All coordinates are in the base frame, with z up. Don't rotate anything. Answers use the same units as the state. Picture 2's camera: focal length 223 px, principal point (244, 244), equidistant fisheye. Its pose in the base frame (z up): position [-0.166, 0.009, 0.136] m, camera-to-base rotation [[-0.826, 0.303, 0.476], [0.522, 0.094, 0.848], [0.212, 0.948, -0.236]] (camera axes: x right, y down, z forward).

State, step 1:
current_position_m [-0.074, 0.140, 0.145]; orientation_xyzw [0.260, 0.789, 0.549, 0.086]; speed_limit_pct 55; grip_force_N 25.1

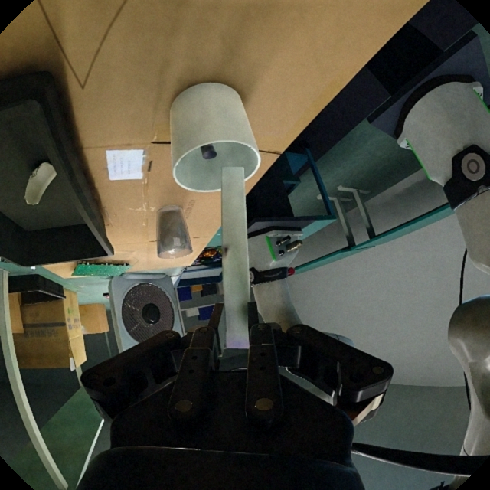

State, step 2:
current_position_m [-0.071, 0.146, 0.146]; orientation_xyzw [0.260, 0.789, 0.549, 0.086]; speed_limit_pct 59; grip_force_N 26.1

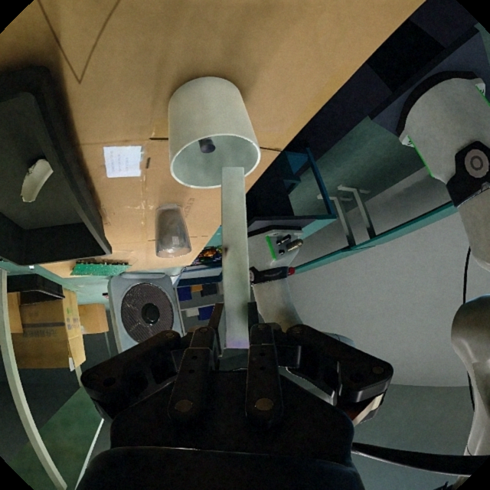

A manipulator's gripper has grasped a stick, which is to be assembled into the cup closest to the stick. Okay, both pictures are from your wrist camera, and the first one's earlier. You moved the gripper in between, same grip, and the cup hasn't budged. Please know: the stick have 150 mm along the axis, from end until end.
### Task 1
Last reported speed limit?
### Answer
59%

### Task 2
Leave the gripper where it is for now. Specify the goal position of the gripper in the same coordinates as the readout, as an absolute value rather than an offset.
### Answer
[-0.071, 0.146, 0.146]
